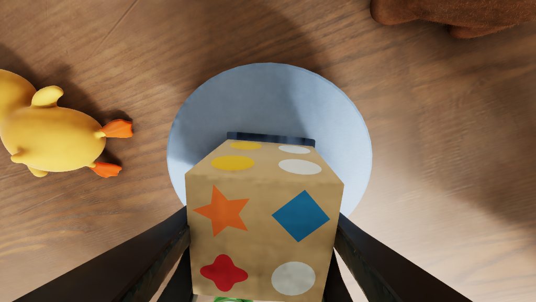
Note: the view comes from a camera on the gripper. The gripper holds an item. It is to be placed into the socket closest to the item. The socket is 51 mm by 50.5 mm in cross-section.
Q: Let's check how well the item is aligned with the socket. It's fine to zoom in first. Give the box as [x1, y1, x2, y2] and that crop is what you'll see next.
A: [170, 82, 390, 302]
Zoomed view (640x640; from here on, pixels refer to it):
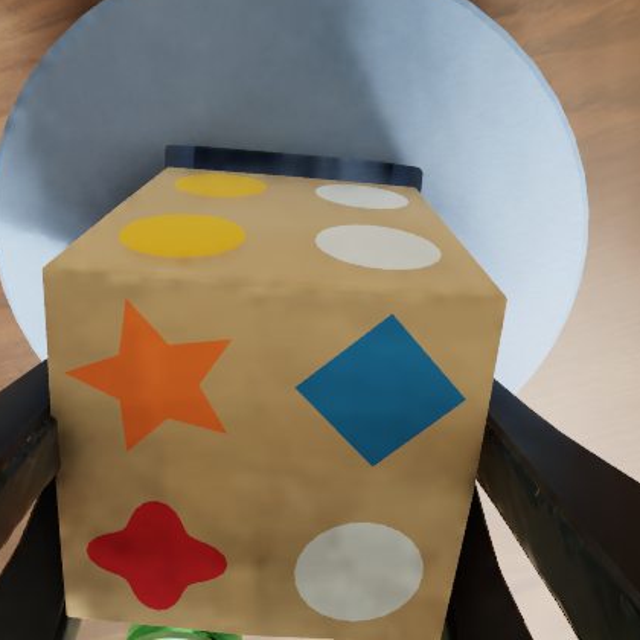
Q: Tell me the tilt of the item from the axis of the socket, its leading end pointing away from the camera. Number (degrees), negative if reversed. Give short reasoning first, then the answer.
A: Leading end at [280, 289]
50 mm back along its center line: [265, 478]
If it were straight, that would be at [260, 511]
The difference has a component of 30.5 px toward the camera
At about 6.14 px/mm, that's 30.5 / 6.14 = 5.0 mm
Its back end leans asin(5.0 / 50) = 6° that way, so its leading end points away from the camera
So: 6
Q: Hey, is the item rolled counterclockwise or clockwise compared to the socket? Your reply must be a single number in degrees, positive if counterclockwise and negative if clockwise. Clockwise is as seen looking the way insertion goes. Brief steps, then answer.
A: Across its leading end, its midline runs from [163, 279] to [397, 300]
Matched to the socket, that would run from [163, 278] to [396, 301]
So it's rolled about 1° counterclockwise
So: 1
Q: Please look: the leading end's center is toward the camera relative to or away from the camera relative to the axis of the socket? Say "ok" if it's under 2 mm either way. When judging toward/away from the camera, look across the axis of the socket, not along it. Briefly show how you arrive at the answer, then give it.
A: Leading end at [280, 289], socket at [283, 270]
Gap along the axis ≈ 2.3 mm
Pushed straight in, it lands at [280, 284]
Its miss has a component of 13.6 px away from the camera
Scale that way ≈ 4.17 px/mm
Offset = 13.6 / 4.17 = 3.3 mm
So: Away
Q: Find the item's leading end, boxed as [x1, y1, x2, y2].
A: [161, 163, 415, 401]
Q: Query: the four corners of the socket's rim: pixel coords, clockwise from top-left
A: [163, 139], [427, 166], [383, 380], [161, 357]
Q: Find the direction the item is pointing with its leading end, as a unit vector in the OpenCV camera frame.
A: [0.03, -0.28, 0.96]
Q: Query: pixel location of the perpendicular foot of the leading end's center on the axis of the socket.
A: [282, 276]
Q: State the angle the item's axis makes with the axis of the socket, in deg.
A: 6
